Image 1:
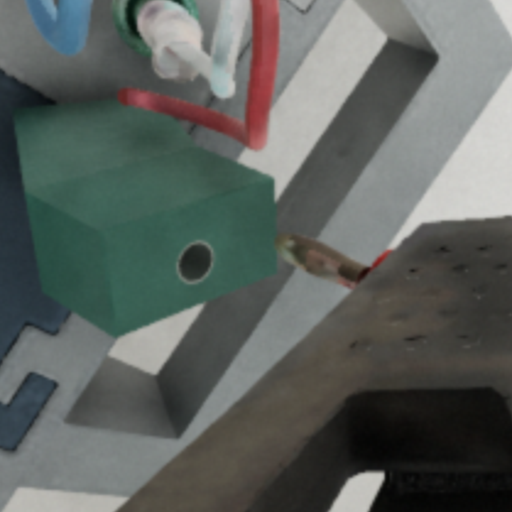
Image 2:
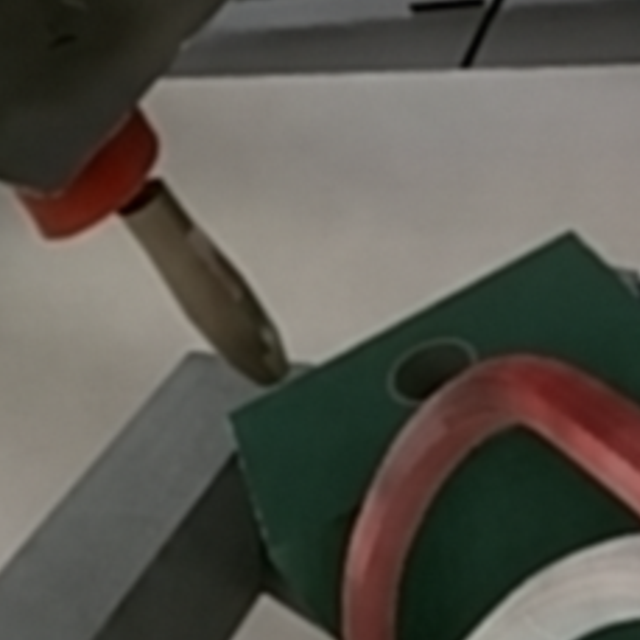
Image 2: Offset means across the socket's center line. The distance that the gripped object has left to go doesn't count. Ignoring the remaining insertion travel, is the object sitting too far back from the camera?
No.
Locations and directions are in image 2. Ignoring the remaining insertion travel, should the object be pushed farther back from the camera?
Yes.
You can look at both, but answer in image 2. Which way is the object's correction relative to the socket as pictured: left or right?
Right
